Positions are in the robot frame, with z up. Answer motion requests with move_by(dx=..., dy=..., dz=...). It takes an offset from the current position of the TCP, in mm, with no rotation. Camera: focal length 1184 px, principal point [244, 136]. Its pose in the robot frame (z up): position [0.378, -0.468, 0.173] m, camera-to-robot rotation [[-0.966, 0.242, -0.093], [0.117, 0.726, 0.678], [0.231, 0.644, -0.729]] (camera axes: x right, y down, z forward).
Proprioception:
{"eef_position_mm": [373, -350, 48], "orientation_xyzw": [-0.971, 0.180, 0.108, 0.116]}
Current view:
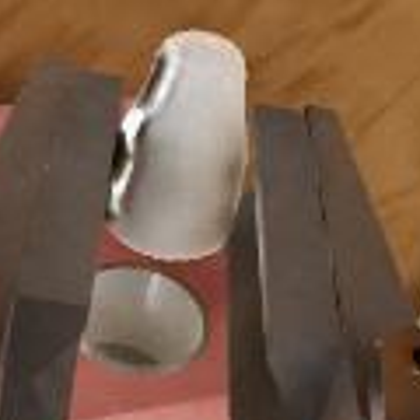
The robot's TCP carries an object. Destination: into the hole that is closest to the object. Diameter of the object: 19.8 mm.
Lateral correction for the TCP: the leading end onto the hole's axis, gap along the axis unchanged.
move_by(dx=1, dy=0, dz=3)
